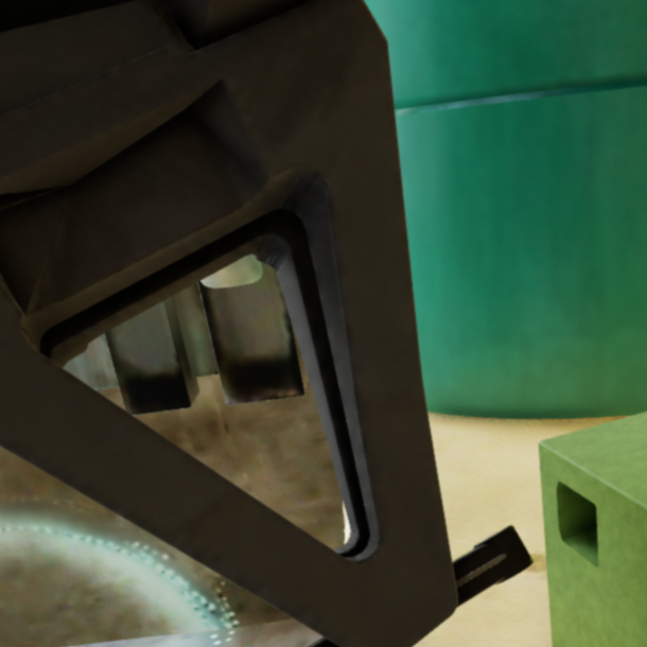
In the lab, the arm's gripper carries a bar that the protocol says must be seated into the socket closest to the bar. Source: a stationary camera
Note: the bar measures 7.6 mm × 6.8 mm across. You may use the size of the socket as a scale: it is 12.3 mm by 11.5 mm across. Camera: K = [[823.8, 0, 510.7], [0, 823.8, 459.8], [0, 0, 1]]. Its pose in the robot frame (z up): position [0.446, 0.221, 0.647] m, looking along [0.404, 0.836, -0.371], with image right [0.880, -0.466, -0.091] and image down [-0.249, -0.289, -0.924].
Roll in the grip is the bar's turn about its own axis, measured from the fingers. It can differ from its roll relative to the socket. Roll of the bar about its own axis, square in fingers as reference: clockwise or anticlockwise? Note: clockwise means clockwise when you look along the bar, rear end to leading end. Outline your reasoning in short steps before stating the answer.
Across its leading end, its midline runs from (510, 524) to (531, 562)
Square in the fingers, that would run from (511, 524) to (529, 562)
So it's rolled about 12° anticlockwise
Final answer: anticlockwise
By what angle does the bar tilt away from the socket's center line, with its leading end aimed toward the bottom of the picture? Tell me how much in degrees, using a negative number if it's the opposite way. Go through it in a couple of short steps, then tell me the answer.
Leading end at (520, 543)
10 mm back along its center line: (467, 575)
If it were straight, that would be at (462, 562)
The difference has a component of 13.8 px toward the bottom of the picture
At about 6.67 px/mm, that's 13.8 / 6.67 = 2.1 mm
Its rear end leans asin(2.1 / 10) = 12° that way, so its leading end points toward the top of the picture
Final answer: -12
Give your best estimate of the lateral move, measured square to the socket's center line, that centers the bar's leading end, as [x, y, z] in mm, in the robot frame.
[0.0, 2.8, -1.2]
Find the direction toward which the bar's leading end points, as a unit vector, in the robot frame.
[0.98, 0.07, 0.20]
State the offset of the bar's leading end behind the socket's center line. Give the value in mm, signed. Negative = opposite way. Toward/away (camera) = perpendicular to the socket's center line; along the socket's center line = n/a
-3.1
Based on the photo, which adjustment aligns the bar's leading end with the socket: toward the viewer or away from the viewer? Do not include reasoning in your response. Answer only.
away
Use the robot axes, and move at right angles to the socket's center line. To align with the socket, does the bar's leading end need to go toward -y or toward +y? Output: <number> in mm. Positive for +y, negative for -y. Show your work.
Move toward the bottom of the picture ≈ -0.4 mm, along [0.00, -0.50, -0.87]
Move away from the viewer ≈ 3.1 mm, along [0.00, 0.87, -0.50]
y: -0.4 × -0.5 + 3.1 × 0.87 = 2.9 mm
Final answer: 2.9
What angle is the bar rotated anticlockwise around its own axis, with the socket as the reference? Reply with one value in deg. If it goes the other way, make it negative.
33
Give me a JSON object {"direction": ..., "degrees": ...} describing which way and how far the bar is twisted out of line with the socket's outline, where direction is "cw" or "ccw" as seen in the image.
{"direction": "ccw", "degrees": 33}
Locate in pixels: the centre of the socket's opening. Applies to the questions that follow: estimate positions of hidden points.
(576, 522)
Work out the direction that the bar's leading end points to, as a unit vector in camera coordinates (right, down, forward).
[0.81, -0.45, 0.38]
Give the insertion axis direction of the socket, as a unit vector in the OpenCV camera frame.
[0.88, -0.25, 0.40]
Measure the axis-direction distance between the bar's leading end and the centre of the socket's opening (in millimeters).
11.9 mm
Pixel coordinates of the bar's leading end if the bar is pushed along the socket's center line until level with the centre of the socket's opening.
(585, 522)
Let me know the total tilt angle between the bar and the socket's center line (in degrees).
12°
